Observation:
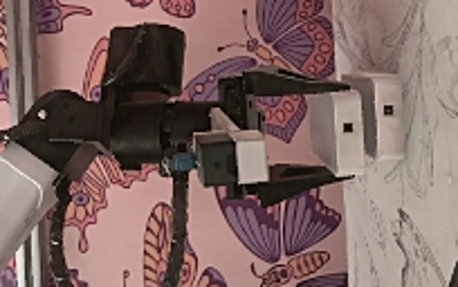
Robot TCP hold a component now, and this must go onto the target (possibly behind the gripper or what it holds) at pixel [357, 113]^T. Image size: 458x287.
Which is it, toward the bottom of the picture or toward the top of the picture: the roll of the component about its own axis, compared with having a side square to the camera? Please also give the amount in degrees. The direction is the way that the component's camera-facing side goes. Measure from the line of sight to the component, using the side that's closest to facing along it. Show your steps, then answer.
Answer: Across its leading end, its midline runs from [343, 86] to [348, 162]
Square to the camera, that would run from [341, 86] to [350, 163]
So it's rolled about 9° toward the bottom of the picture
=> down, 9 degrees
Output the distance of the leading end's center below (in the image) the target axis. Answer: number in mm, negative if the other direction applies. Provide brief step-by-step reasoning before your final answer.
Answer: Leading end at [346, 124], target at [357, 113]
Gap along the axis ≈ 9.4 mm
Pushed straight on, it lands at [356, 124]
Its miss has a component of 11.2 px toward the bottom of the picture
Scale that way ≈ 1.16 px/mm
Offset = 11.2 / 1.16 = 9.7 mm
=> +9.7
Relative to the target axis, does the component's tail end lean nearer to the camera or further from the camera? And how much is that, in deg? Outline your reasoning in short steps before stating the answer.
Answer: If it were straight, the component would be seen about 75° from end-on
It's seen about 74° from end-on
Its tail end leans 75 - 74 = 1° nearer to the camera, so its leading end points further from the camera
=> nearer, 1 degree
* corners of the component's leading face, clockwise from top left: [328, 83], [361, 91], [367, 176], [333, 151]
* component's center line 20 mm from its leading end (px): [323, 126]
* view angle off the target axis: 74 degrees
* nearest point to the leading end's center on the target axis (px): [346, 113]
